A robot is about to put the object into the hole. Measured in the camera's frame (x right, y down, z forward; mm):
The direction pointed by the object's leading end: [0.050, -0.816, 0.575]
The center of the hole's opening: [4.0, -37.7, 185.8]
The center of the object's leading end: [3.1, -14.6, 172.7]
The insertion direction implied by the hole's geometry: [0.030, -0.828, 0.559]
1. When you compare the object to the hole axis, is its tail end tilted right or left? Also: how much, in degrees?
1 deg left

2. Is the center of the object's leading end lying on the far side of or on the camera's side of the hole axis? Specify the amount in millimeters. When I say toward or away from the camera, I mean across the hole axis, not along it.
2.1 mm to the far side

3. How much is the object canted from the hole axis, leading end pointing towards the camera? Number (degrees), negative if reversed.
-1
